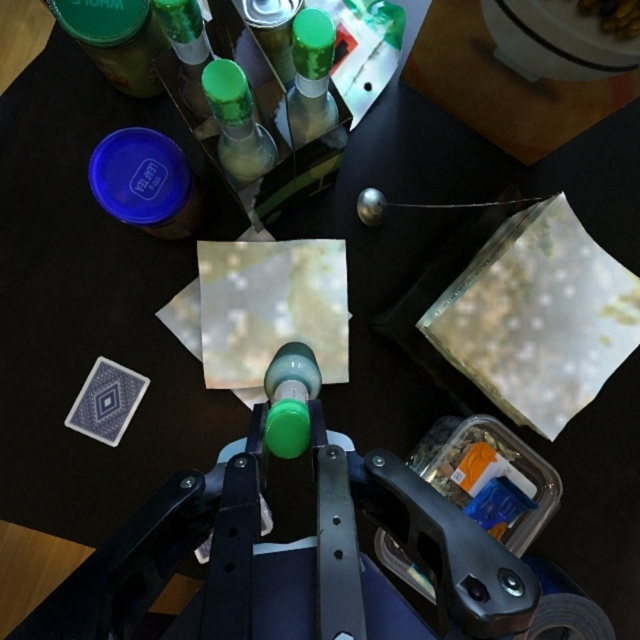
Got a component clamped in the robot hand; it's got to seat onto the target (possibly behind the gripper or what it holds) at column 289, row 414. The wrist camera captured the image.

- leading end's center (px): x=289, y=419
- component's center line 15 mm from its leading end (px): x=288, y=431
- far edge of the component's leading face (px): x=287, y=441
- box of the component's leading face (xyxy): [267, 397, 311, 441]
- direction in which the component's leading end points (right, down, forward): [-0.08, -0.03, 1.00]
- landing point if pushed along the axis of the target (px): x=289, y=418

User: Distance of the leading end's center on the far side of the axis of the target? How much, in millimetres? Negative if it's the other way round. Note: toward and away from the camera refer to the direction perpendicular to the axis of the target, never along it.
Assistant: 2.4

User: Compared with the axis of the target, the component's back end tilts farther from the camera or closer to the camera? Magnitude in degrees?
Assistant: 0 degrees

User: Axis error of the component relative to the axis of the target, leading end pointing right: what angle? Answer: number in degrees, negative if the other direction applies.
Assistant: 0
